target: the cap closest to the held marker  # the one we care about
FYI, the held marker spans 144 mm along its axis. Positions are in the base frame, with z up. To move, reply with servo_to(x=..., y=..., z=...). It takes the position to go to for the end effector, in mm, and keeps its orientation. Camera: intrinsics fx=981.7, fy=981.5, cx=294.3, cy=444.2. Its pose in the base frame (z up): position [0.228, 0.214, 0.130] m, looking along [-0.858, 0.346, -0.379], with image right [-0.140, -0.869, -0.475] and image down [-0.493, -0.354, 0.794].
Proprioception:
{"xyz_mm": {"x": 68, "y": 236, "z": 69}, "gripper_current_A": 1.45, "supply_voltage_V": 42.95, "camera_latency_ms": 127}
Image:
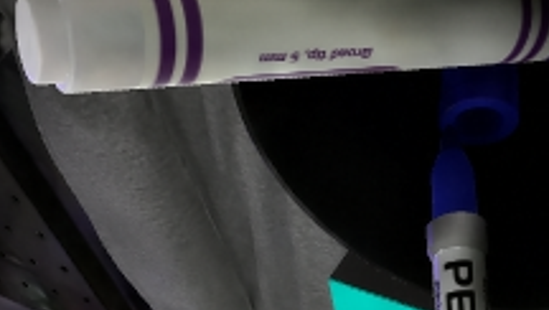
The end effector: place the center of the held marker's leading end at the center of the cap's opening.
servo_to(x=67, y=231, z=65)
